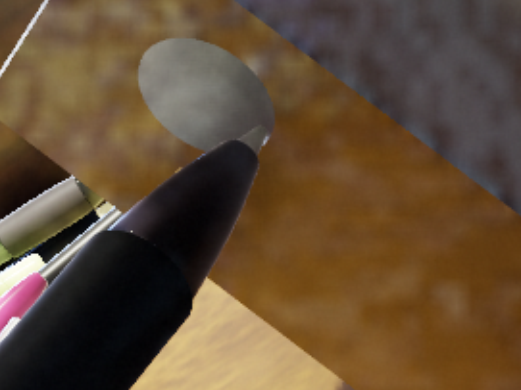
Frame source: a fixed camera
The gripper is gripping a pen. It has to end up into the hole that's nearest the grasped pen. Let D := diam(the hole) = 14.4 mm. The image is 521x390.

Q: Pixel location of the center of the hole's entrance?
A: (204, 98)

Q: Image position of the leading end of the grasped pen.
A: (262, 129)

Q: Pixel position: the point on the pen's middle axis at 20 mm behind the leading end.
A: (149, 264)

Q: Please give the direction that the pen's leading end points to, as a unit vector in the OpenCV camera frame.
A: [0.60, -0.64, 0.48]

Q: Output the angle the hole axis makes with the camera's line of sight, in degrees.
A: 49

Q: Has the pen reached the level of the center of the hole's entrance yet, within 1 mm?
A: yes

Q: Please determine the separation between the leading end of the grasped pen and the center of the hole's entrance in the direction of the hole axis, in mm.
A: 0.6

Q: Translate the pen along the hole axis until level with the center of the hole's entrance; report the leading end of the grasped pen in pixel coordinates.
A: (265, 125)

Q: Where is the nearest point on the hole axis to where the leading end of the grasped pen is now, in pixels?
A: (202, 102)

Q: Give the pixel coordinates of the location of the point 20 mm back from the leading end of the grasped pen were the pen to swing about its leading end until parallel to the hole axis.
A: (165, 273)

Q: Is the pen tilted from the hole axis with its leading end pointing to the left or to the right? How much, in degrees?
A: 4 degrees right

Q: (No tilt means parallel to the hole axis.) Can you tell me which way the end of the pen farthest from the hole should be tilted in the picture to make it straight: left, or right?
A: Right
